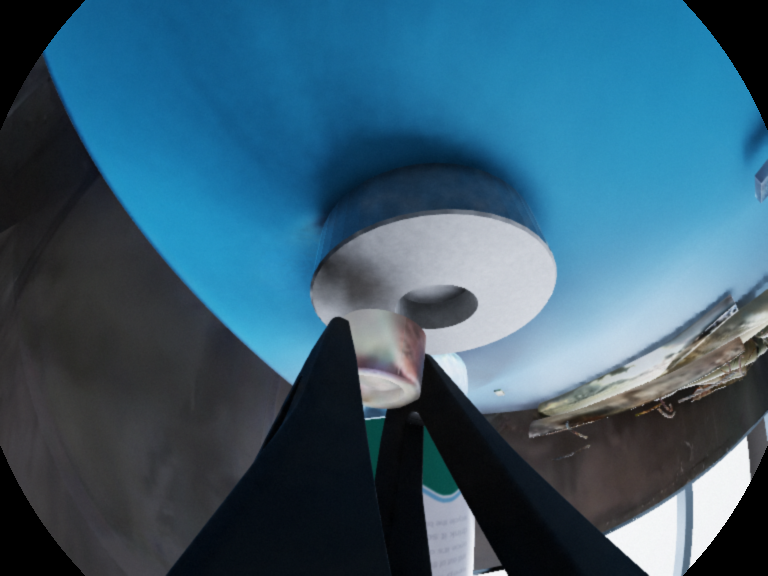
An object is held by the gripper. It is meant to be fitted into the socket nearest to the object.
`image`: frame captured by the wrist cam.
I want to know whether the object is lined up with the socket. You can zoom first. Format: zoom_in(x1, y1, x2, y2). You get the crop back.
zoom_in(290, 210, 570, 490)
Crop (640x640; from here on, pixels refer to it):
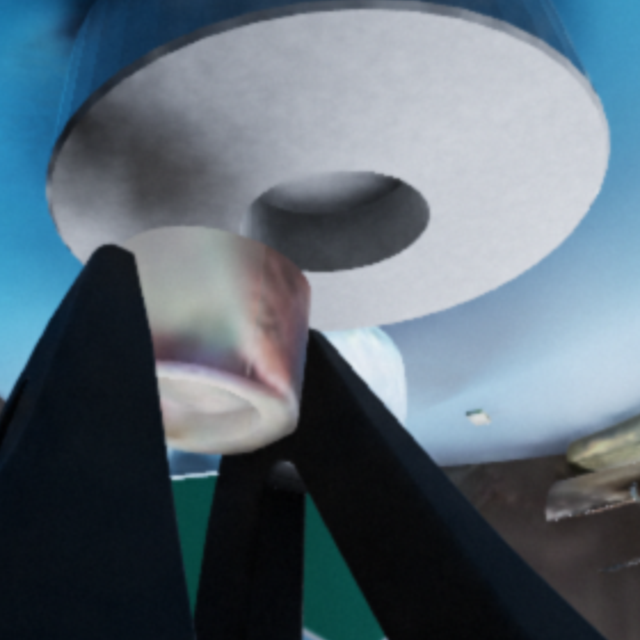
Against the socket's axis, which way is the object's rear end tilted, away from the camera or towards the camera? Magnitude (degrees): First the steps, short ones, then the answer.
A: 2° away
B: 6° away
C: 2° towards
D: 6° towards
Leading end at (210,287)
10 mm back along its center line: (194,370)
If it were straight, that would be at (209,375)
The difference has a component of 3.5 px towards the camera
At about 3.3 px/mm, that's 3.5 / 3.3 = 1.1 mm
Its rear end leans asin(1.1 / 10) = 6° that way, so its leading end points away from the camera
Answer: D
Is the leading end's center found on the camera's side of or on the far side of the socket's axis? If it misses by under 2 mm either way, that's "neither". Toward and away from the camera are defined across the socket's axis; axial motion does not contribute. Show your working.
Leading end at (210,287), socket at (334,227)
Gap along the axis ≈ 8.3 mm
Pushed straight in, it lands at (211,222)
Its miss has a component of 11.1 px towards the camera
Scale that way ≈ 4.49 px/mm
Offset = 11.1 / 4.49 = 2.5 mm
Answer: Camera's side
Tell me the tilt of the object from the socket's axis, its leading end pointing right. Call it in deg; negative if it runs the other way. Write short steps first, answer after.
Leading end at (210,287)
10 mm back along its center line: (194,370)
If it were straight, that would be at (209,375)
The difference has a component of 13.4 px left
At about 9.87 px/mm, that's 13.4 / 9.87 = 1.4 mm
Its rear end leans asin(1.4 / 10) = 8° that way, so its leading end points right
Answer: 8
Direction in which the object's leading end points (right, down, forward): [0.16, -0.75, 0.65]
